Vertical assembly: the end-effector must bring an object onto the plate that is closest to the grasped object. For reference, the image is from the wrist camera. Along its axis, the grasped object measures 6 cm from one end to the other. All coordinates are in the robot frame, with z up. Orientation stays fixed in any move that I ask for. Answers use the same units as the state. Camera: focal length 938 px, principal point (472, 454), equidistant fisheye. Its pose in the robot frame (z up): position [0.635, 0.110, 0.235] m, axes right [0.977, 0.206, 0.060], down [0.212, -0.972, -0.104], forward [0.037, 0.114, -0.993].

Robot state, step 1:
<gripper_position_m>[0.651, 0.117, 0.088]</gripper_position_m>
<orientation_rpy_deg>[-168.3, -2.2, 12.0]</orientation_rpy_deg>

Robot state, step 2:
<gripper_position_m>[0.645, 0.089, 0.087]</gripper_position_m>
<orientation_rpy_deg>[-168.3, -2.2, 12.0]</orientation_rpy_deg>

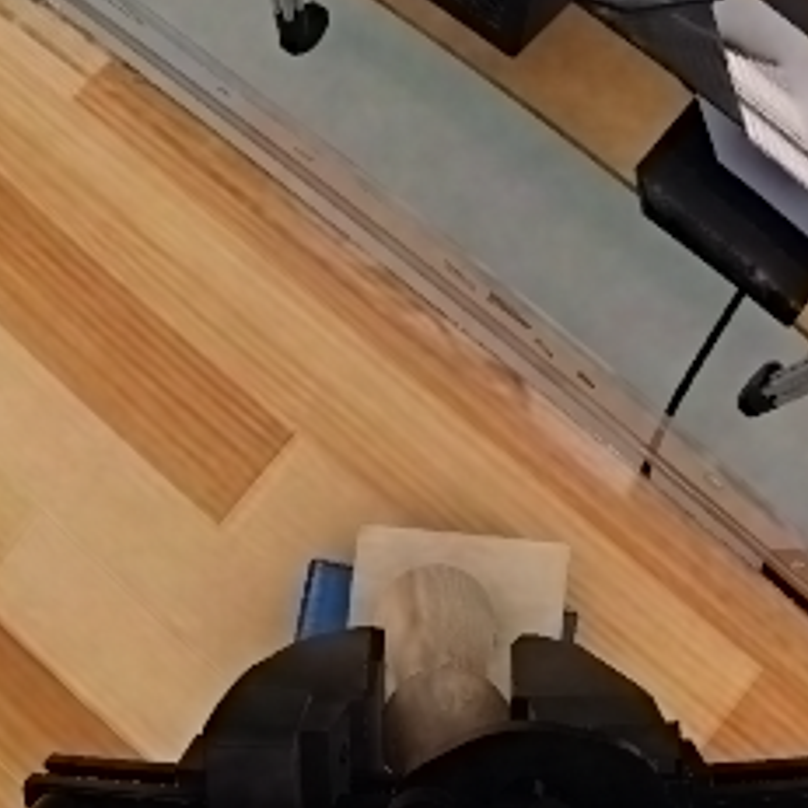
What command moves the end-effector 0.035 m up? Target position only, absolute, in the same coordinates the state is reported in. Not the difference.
[0.645, 0.089, 0.122]
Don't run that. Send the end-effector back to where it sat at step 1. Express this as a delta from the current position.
[0.006, 0.028, 0.001]
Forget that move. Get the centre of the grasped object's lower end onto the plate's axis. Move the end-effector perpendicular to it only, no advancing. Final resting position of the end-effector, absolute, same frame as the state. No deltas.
[0.650, 0.086, 0.087]
